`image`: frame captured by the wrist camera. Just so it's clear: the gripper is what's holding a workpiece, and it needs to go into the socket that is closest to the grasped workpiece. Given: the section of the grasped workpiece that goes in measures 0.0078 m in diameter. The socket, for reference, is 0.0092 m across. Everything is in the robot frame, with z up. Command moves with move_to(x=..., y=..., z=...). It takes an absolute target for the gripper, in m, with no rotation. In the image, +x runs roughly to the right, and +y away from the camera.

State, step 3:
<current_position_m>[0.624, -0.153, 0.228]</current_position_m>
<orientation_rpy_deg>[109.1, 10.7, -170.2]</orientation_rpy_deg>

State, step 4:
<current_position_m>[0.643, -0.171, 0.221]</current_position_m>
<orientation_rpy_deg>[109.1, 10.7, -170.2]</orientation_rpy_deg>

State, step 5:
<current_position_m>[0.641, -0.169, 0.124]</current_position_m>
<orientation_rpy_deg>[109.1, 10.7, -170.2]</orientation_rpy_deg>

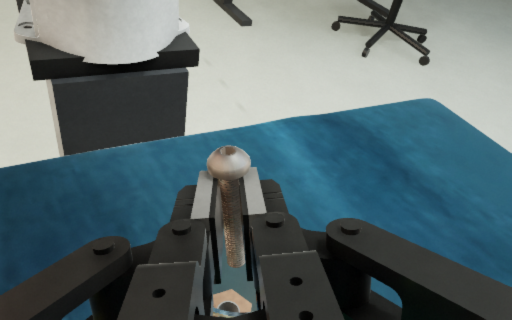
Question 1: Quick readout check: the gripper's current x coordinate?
0.641

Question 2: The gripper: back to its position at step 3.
move_to(x=0.624, y=-0.153, z=0.228)

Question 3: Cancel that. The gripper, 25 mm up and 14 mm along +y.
move_to(x=0.641, y=-0.155, z=0.149)

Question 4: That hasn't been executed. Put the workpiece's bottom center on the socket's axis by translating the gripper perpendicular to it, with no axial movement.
move_to(x=0.642, y=-0.174, z=0.124)
